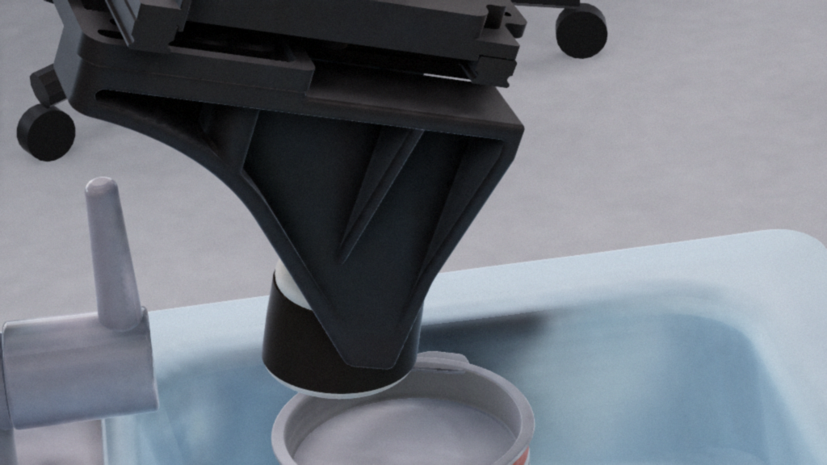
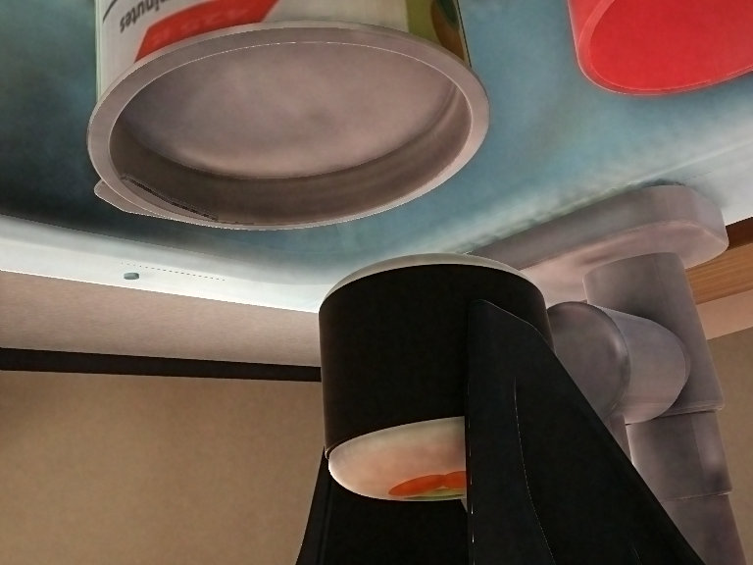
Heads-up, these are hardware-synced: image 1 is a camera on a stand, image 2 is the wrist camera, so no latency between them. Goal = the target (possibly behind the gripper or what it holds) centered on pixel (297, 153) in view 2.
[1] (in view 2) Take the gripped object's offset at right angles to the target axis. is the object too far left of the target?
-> no
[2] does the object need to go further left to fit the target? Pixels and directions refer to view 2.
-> yes
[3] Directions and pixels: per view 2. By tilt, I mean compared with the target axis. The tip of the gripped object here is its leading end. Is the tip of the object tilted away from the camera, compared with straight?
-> Yes
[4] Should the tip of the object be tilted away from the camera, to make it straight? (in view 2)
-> No
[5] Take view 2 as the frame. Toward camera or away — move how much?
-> 4.7 mm toward the camera.
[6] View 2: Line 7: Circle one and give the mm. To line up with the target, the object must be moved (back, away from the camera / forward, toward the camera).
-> Forward, toward the camera, 4.7 mm
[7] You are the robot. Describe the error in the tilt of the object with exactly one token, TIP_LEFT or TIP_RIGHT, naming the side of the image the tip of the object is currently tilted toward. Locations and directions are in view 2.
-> TIP_RIGHT
